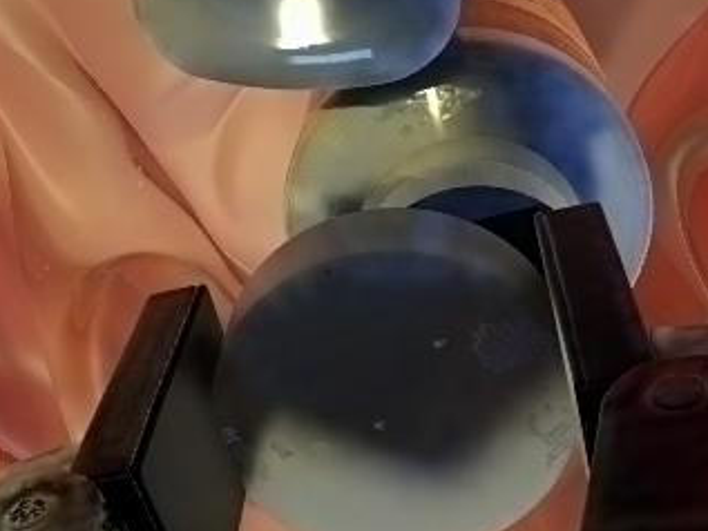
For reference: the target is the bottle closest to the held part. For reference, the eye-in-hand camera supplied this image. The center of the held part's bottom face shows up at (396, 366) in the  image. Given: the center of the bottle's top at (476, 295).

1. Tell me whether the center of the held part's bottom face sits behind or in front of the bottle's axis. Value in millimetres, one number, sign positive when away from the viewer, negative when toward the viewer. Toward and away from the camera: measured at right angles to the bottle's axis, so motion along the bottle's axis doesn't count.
-2.3

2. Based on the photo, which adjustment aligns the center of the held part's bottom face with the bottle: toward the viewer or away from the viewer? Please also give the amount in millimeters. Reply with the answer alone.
away, 2.3 mm

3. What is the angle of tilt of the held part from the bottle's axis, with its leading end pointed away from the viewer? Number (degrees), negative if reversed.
+0.3
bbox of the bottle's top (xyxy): [358, 185, 595, 394]
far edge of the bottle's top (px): (478, 395)
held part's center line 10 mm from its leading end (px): (395, 415)
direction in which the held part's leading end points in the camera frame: [0.00, -0.43, 0.90]
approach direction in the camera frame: [0.01, -0.44, 0.90]
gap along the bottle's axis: 20.7 mm
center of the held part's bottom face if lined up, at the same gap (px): (485, 380)
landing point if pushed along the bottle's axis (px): (399, 282)
